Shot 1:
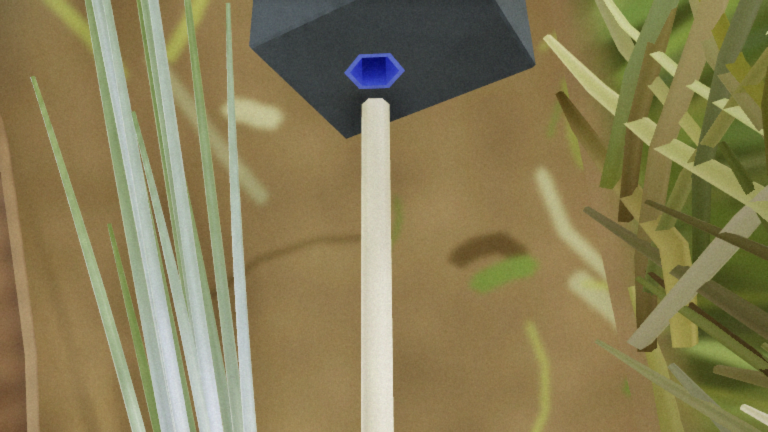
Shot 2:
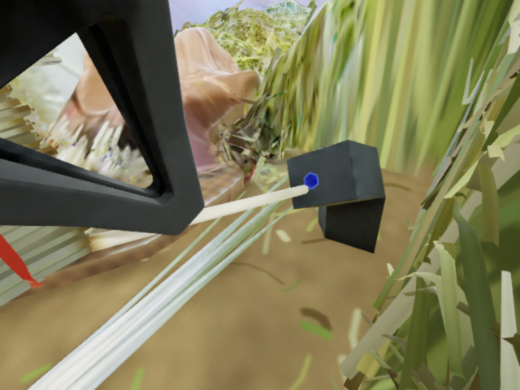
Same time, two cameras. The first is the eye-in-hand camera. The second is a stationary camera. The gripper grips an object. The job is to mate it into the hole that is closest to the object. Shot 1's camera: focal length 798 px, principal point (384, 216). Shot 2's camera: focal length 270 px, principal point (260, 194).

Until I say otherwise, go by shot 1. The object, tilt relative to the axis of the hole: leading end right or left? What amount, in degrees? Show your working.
Leading end at (375, 104)
50 mm back along its center line: (377, 397)
If it were straight, that would be at (381, 382)
The difference has a component of 4.8 px left
At about 6.91 px/mm, that's 4.8 / 6.91 = 0.7 mm
Its tail end leans asin(0.7 / 50) = 1° that way, so its leading end points right
=> right, 1 degree

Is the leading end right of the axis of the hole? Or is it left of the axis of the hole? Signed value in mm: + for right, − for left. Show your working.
Leading end at (375, 104), hole at (374, 71)
Gap along the axis ≈ 3.3 mm
Pushed straight in, it lands at (375, 89)
Its miss has a component of 0.3 px right
Scale that way ≈ 5.8 px/mm
Offset = 0.3 / 5.8 = 0.1 mm
=> 0.1

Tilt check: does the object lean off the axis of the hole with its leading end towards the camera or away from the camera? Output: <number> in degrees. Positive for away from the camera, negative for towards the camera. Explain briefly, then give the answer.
If it were straight, the object would be seen about 50° from end-on
It's seen about 60° from end-on
Its tail end leans 60 - 50 = 10° away from the camera, so its leading end points towards the camera
=> -10

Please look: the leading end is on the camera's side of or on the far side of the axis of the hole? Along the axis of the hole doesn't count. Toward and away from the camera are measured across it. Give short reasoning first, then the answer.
Shot 1: leading end at (375, 104), hole at (374, 71)
Shot 2: leading end at (305, 189), hole at (311, 180)
Let g be the gap along the axis, d the offset away from shot 1's camera, and s the offset to the right in shot 1
s ≈ 0.1 mm
In shot 1 it looks 5.6 mm out along the axis: 0.74 g + 0.67 d = 5.6
In shot 2 it looks 4.5 mm across the axis (down is positive): 0.96 d + 0.29 s = 4.5
Solving: g = 3.4 mm, d = 4.7 mm
=> far side
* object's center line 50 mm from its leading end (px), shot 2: (229, 208)
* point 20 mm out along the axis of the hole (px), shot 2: (288, 180)
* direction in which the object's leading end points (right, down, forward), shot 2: [0.73, -0.17, 0.66]
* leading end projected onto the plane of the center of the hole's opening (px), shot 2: (308, 189)
